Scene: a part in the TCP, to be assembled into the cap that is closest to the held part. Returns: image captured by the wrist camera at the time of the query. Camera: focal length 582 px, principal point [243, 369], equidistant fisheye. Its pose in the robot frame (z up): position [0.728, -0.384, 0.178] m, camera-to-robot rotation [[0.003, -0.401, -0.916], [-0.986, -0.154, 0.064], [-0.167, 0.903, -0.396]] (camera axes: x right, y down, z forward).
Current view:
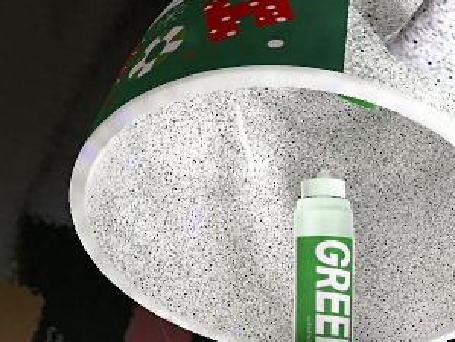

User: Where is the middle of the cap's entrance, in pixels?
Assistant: [354, 99]

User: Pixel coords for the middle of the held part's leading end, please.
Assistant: [323, 170]

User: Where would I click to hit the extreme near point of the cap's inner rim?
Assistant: [356, 95]

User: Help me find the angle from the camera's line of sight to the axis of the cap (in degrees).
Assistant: 79 deg

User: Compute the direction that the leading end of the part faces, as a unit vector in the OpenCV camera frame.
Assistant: [0.00, -0.99, -0.12]

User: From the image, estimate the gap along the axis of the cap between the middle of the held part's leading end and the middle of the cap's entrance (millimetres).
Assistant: 25.3 mm

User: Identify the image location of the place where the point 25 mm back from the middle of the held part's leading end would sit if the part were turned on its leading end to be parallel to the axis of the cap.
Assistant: [291, 245]

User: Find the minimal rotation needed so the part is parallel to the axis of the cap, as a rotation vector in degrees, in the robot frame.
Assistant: [-19, -10, -13]

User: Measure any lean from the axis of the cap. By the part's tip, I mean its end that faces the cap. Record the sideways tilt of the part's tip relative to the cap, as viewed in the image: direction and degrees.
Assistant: Left, 22°

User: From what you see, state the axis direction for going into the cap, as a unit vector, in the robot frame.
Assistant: [0.64, -0.25, -0.73]

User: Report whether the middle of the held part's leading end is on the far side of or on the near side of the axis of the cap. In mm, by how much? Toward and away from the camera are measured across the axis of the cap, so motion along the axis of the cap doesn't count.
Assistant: Hard to tell from this view: somewhere between 10.0 mm to the near side and 1.0 mm to the far side. I'd look again from closer, or from another side.

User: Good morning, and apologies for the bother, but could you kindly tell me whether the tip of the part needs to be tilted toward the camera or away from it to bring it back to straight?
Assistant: Toward

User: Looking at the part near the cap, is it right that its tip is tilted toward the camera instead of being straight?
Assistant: No
